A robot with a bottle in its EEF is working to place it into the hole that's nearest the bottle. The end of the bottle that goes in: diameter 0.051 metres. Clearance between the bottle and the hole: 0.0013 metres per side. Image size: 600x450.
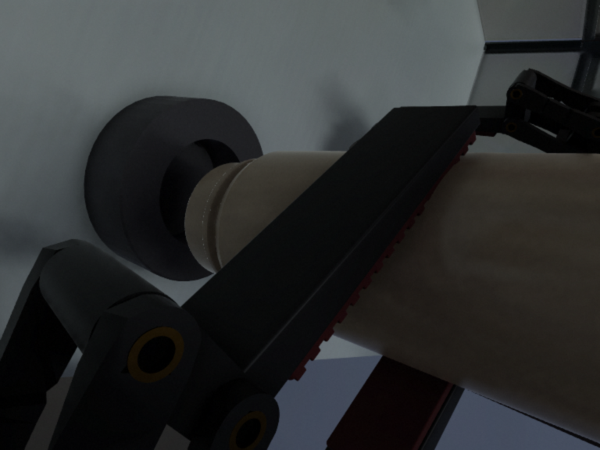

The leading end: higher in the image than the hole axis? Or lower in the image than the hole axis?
lower

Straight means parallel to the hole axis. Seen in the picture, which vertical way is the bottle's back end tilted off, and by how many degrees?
Up, 4°

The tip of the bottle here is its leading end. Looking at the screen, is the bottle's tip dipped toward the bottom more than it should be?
Yes

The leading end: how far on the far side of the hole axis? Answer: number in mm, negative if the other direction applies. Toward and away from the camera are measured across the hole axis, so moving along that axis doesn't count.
-14.2

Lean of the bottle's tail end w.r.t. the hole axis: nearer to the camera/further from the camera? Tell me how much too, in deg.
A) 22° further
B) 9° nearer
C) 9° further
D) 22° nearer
B

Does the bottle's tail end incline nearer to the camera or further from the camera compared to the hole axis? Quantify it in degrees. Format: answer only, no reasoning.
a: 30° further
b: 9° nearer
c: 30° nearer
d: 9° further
b

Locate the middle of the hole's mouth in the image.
x=206, y=194

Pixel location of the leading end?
x=234, y=219

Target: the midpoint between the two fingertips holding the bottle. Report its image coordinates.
x=458, y=209

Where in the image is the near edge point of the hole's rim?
x=162, y=180

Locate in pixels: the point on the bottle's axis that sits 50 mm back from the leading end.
x=326, y=238

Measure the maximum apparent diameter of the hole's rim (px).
109 px

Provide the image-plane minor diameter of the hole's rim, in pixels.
82 px

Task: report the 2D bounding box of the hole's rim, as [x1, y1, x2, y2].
[159, 139, 244, 246]

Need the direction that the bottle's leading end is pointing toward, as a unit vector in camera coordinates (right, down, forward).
[-0.73, -0.13, 0.68]

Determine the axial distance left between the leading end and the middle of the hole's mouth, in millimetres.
35.8 mm

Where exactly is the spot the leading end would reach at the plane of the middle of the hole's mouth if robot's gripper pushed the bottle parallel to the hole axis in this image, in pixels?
x=179, y=202

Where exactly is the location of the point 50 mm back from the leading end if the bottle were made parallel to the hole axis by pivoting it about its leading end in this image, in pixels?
x=336, y=250

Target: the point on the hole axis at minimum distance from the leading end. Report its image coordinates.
x=260, y=208
